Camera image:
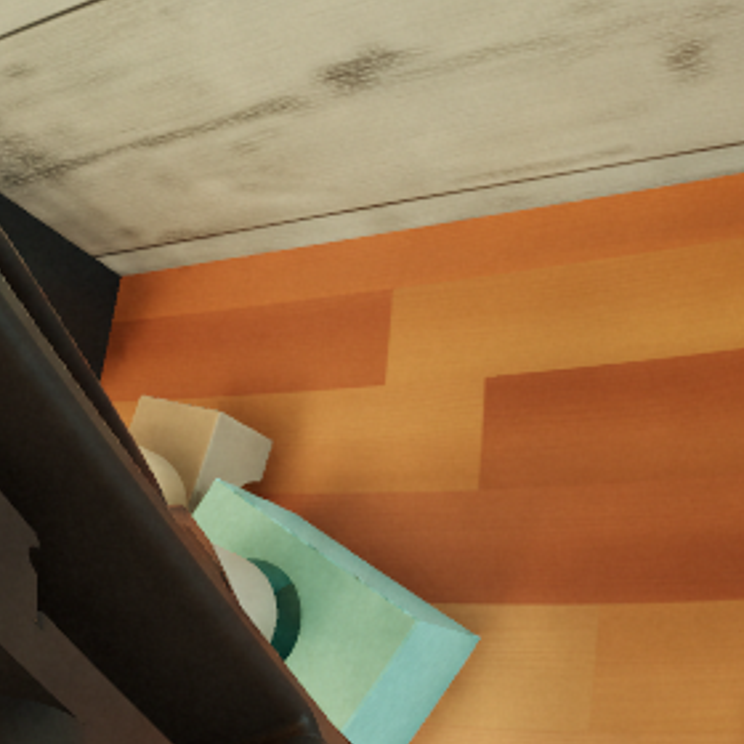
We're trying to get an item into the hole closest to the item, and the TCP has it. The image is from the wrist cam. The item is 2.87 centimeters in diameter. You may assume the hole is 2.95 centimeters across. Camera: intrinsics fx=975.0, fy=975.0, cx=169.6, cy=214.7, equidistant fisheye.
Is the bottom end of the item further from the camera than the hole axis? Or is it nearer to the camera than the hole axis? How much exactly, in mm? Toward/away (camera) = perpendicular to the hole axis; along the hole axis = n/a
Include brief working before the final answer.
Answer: Leading end at [214, 614], hole at [244, 620]
Gap along the axis ≈ 8.0 mm
Pushed straight in, it lands at [233, 619]
Its miss has a component of 10.4 px further from the camera
Scale that way ≈ 3.67 px/mm
Offset = 10.4 / 3.67 = 2.8 mm
=> 2.8 mm further

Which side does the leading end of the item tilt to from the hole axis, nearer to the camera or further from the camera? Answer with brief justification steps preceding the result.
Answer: If it were straight, the item would be seen about 34° from end-on
It's seen about 19° from end-on
Its tail end leans 34 - 19 = 15° nearer to the camera, so its leading end points further from the camera
=> further

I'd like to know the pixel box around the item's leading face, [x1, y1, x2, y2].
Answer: [154, 552, 277, 677]

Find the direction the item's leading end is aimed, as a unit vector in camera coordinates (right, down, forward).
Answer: [0.35, 0.46, 0.82]

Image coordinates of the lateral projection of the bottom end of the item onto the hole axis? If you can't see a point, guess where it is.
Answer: [225, 615]
